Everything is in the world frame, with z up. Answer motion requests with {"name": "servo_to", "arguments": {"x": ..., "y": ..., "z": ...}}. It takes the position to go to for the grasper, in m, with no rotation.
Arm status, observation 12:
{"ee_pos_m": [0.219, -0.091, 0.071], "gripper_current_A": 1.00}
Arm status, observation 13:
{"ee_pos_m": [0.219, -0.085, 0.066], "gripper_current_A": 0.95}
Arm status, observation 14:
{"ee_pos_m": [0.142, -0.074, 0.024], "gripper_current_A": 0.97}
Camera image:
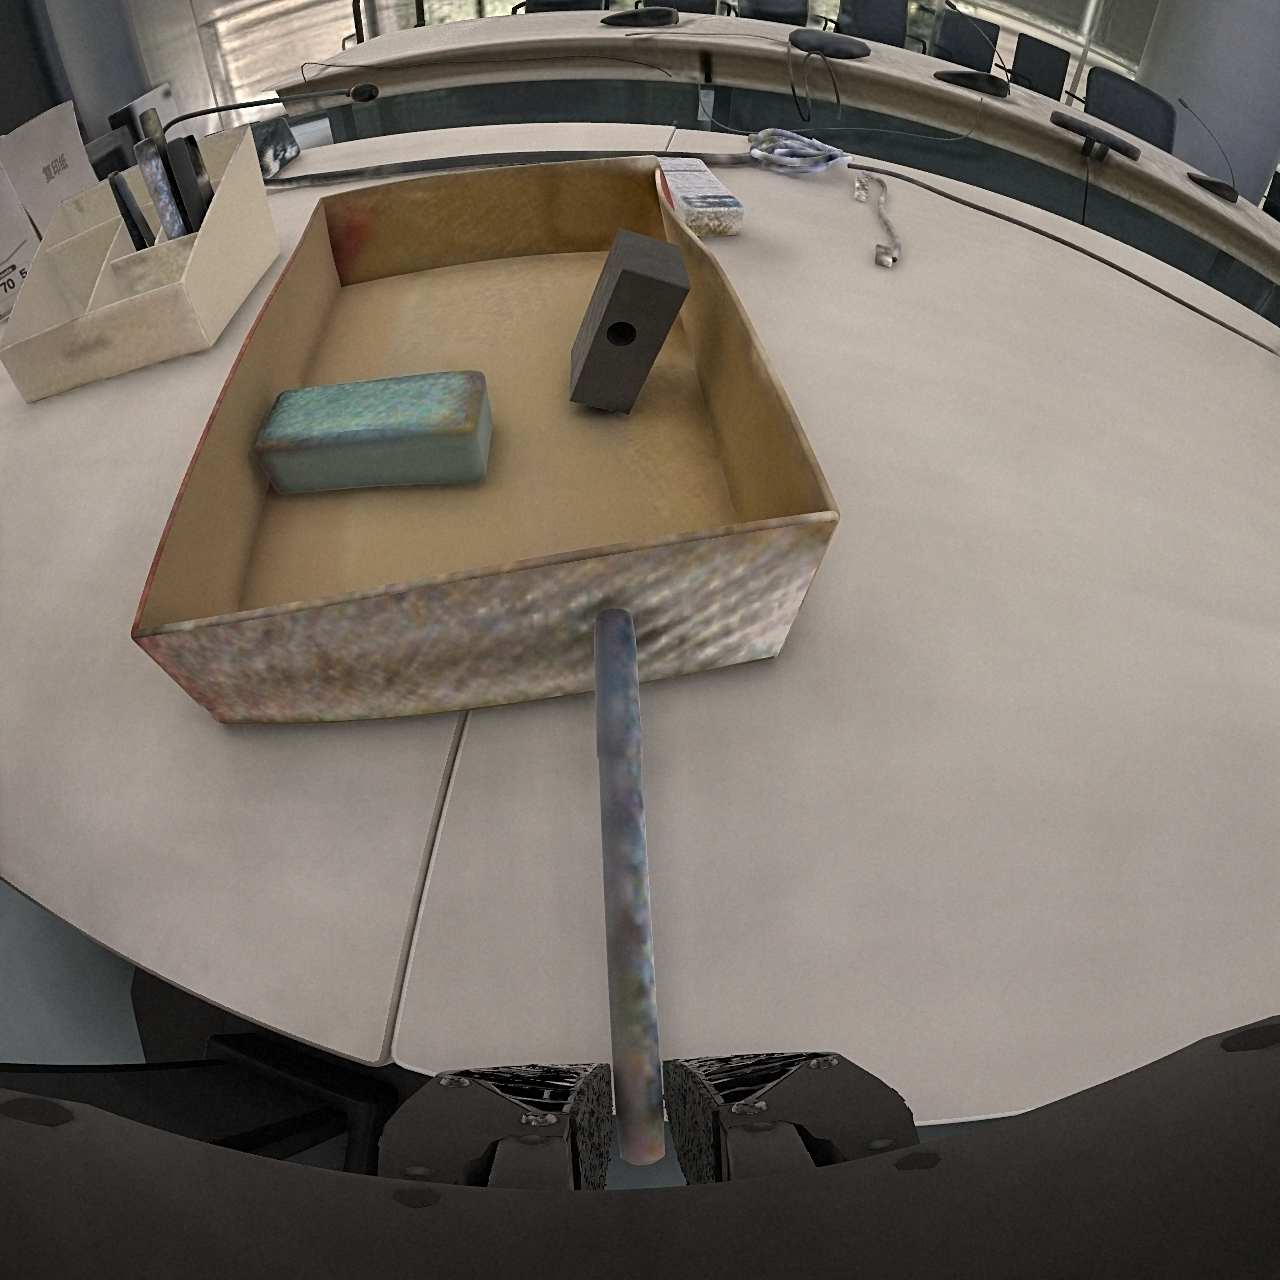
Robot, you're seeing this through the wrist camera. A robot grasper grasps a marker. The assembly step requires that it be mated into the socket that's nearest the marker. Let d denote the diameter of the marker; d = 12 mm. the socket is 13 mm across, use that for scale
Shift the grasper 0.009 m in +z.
{"name": "servo_to", "arguments": {"x": 0.142, "y": -0.074, "z": 0.033}}
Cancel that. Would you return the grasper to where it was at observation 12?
{"name": "servo_to", "arguments": {"x": 0.219, "y": -0.091, "z": 0.071}}
